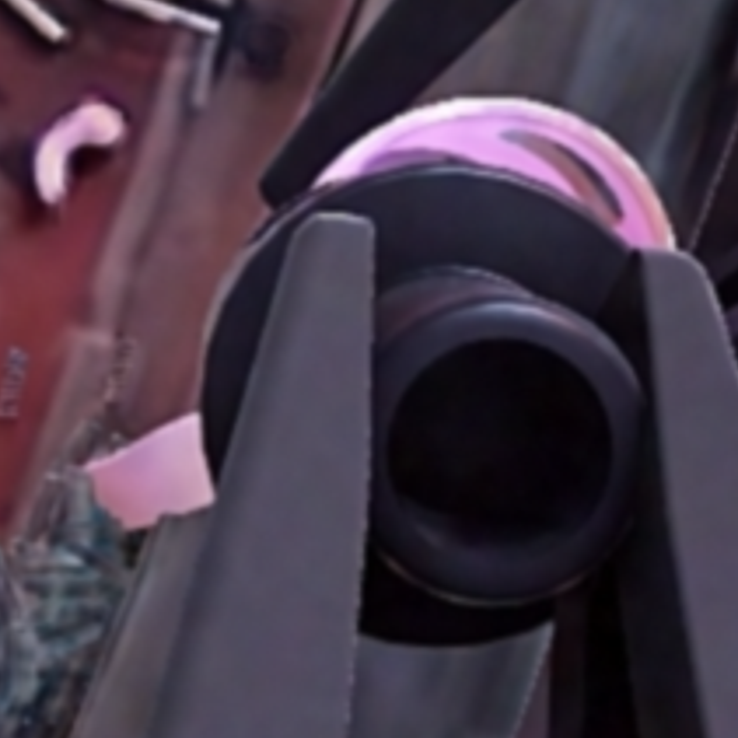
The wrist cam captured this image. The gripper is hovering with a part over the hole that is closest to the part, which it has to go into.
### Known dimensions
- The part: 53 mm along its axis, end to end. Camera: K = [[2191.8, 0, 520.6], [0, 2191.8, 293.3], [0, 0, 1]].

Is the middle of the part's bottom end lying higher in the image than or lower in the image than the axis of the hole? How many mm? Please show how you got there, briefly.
Leading end at (398, 366), hole at (489, 293)
Gap along the axis ≈ 18.5 mm
Pushed straight in, it lands at (376, 352)
Its miss has a component of 57.9 px toward the bottom of the picture
Scale that way ≈ 12.79 px/mm
Offset = 57.9 / 12.79 = 4.5 mm
Answer: lower, 4.5 mm

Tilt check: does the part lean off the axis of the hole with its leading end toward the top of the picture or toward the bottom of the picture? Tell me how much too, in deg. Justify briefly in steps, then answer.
Leading end at (398, 366)
50 mm back along its center line: (492, 445)
If it were straight, that would be at (495, 427)
The difference has a component of 17.8 px toward the bottom of the picture
At about 21.26 px/mm, that's 17.8 / 21.26 = 0.8 mm
Its back end leans asin(0.8 / 50) = 1° that way, so its leading end points toward the top of the picture
Answer: up, 1°

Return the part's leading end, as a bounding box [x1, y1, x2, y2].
[201, 170, 590, 560]

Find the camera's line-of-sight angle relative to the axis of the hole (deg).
8°

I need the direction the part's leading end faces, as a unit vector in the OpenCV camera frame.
[-0.14, -0.04, 0.99]
